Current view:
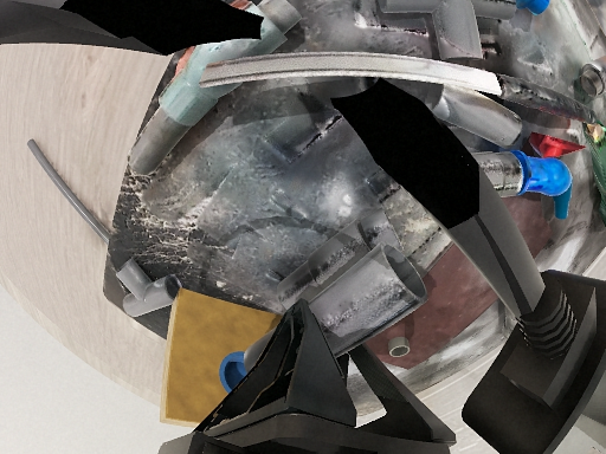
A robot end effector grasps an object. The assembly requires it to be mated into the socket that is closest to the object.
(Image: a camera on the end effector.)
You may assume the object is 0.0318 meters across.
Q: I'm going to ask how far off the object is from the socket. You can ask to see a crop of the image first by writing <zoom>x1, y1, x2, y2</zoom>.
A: <zoom>160, 184, 430, 454</zoom>
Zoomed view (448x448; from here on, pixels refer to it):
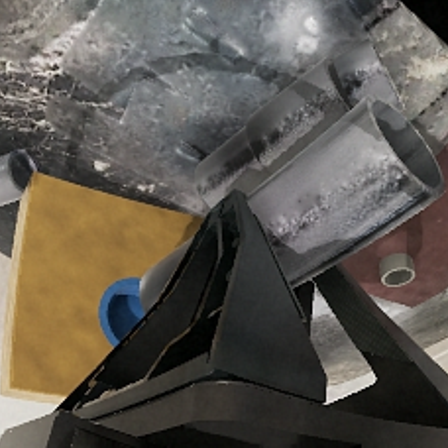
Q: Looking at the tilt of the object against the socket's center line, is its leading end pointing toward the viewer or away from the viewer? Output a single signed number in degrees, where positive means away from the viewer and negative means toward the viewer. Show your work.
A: Leading end at [175, 300]
50 mm back along its center line: [261, 247]
If it were straight, that would be at [252, 243]
The difference has a component of 4.6 px away from the viewer
At about 2.14 px/mm, that's 4.6 / 2.14 = 2.1 mm
Its rear end leans asin(2.1 / 50) = 2° that way, so its leading end points toward the viewer
Answer: -2
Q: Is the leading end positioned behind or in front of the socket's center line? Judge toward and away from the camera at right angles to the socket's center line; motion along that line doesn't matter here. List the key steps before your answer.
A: Leading end at [175, 300], socket at [142, 319]
Gap along the axis ≈ 34.3 mm
Pushed straight in, it lands at [139, 325]
Its miss has a component of 6.7 px toward the viewer
Scale that way ≈ 1.88 px/mm
Offset = 6.7 / 1.88 = 3.6 mm
Answer: in front
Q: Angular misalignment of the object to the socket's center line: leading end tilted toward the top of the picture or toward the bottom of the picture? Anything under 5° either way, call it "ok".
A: ok
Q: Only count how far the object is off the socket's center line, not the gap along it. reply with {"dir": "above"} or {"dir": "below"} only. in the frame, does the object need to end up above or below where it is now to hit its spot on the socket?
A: {"dir": "above"}
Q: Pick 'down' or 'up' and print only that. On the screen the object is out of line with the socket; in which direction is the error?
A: down
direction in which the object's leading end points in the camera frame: [-0.62, 0.65, 0.44]
